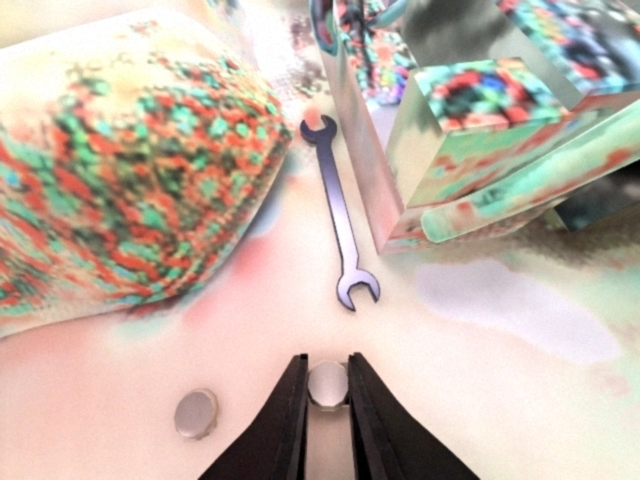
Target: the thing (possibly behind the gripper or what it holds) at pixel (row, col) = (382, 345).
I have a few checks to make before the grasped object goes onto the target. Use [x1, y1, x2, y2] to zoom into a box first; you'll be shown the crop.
[280, 320, 400, 440]
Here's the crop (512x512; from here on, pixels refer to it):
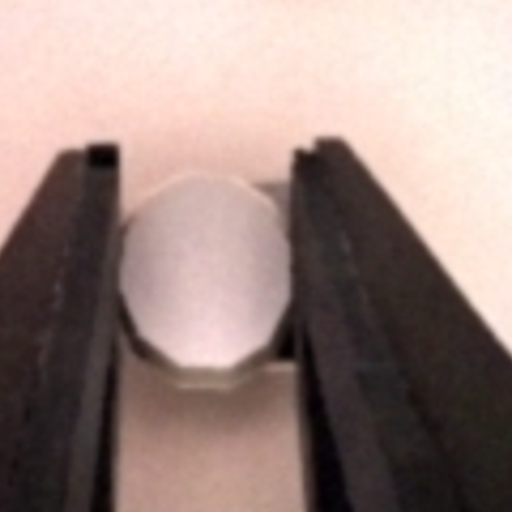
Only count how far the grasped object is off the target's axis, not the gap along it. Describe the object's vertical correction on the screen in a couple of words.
Move it up
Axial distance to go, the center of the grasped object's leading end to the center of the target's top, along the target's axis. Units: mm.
Hard to tell when looking along the axis: about 0 to 11 mm. A look from the side would settle it.
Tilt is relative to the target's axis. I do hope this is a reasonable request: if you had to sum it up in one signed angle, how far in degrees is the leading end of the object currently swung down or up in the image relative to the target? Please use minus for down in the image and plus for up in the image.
-22.4°
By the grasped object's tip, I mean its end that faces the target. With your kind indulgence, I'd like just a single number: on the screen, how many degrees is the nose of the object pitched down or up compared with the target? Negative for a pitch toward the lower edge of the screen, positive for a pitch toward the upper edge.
-22.4°
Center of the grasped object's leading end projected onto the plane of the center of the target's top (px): (203, 276)
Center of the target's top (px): (279, 268)
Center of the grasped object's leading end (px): (205, 283)
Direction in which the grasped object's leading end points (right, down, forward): [0.01, 0.73, 0.68]
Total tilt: 22.4°
